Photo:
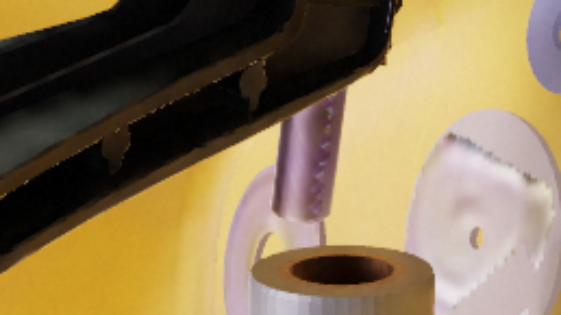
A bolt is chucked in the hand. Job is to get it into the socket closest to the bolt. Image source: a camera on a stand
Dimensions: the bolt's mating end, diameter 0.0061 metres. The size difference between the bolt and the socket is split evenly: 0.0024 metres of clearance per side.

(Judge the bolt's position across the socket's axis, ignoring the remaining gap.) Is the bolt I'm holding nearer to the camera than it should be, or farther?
It's nearer than it should be.
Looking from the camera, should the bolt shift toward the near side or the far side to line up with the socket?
Far side
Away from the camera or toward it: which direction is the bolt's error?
Toward the camera.
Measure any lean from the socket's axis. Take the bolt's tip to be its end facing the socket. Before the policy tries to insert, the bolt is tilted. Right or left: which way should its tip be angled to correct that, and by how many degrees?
Right, 6.7 degrees
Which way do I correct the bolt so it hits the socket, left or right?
right
